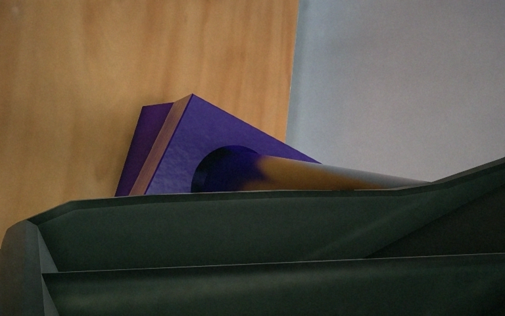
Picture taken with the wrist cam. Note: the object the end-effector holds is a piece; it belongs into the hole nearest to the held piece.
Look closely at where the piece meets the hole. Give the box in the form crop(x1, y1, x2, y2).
crop(120, 90, 310, 280)
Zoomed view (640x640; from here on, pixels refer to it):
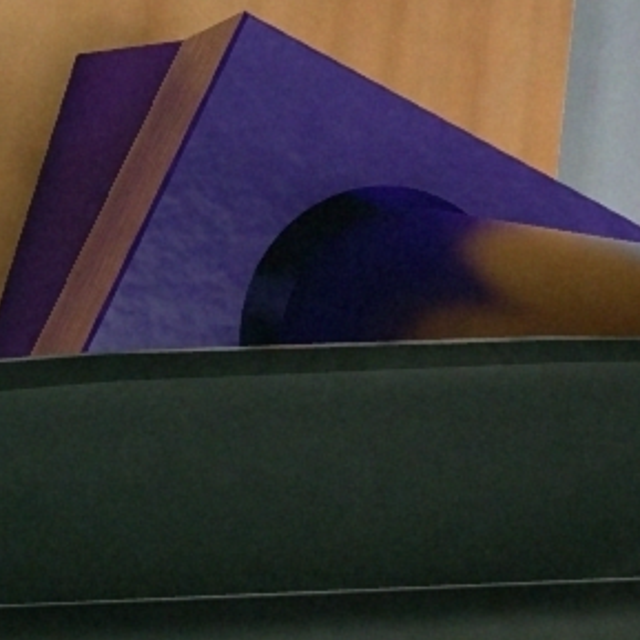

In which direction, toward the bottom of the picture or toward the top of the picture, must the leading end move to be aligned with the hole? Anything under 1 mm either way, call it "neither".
neither

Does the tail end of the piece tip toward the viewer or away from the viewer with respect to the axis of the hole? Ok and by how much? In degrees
toward, 1°

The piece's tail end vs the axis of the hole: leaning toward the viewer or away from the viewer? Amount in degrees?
toward, 1°

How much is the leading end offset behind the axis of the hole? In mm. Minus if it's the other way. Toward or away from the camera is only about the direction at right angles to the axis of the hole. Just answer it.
2.5

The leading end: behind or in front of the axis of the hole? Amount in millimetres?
behind, 2.5 mm

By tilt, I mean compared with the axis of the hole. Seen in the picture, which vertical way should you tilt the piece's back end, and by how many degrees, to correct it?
Up, 4°

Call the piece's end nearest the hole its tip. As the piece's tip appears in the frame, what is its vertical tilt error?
Tip tilted up

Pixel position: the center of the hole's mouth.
(386,335)

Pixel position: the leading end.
(410,344)

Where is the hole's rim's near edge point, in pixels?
(242,310)

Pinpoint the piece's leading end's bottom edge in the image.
(383,478)

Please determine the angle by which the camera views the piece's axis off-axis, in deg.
19°

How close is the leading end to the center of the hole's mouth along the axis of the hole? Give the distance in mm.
2.7 mm

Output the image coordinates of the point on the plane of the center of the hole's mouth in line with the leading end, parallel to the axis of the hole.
(403,342)
